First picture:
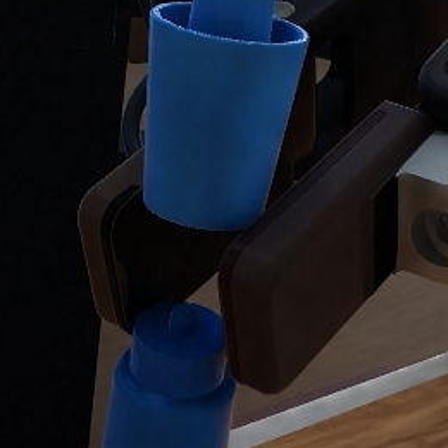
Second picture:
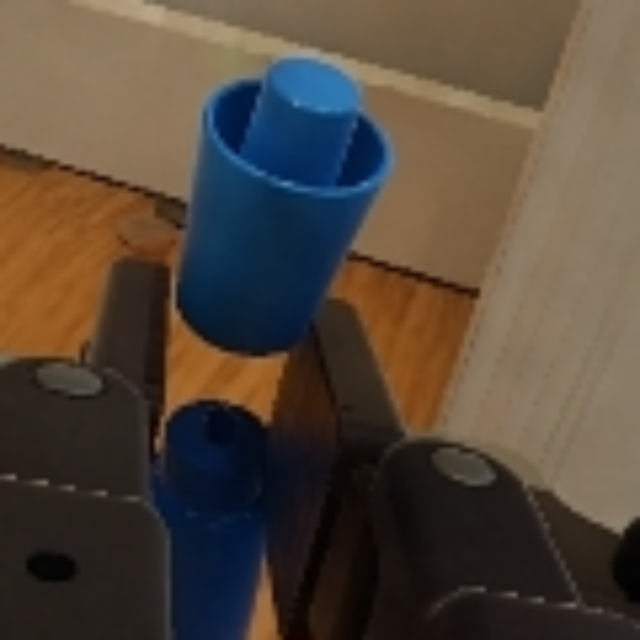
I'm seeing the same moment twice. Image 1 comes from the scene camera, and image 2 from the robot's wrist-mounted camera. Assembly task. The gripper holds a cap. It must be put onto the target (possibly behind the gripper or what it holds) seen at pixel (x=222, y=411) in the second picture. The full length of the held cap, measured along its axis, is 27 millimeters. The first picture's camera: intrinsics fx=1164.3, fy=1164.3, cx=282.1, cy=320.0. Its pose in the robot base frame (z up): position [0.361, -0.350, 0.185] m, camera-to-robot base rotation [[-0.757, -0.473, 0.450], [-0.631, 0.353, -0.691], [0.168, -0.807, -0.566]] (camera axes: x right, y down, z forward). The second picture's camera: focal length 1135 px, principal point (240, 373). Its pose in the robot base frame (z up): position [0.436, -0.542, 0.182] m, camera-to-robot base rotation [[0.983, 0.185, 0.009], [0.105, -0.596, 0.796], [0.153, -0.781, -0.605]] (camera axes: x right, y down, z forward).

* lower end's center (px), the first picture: (202, 207)
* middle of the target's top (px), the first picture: (186, 307)
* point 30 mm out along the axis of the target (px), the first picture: (219, 87)
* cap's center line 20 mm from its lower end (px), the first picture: (228, 41)
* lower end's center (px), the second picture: (241, 309)
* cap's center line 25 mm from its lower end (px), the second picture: (308, 105)
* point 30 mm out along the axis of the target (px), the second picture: (267, 173)
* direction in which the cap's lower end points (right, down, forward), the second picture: [-0.23, 0.68, 0.69]
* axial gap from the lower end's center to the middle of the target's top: 14.3 mm
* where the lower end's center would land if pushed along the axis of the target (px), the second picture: (222, 413)
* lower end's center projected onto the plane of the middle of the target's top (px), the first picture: (188, 305)
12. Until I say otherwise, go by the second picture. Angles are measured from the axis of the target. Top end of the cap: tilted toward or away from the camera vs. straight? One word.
toward
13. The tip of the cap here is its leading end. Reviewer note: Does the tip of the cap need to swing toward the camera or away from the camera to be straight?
The tip needs to swing 7.0° toward the camera.
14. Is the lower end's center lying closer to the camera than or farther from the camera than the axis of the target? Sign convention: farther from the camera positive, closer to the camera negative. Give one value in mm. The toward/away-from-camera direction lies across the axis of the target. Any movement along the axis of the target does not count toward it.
-0.4
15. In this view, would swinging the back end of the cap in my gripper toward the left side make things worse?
No
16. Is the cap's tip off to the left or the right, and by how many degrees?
The left, 5.5°
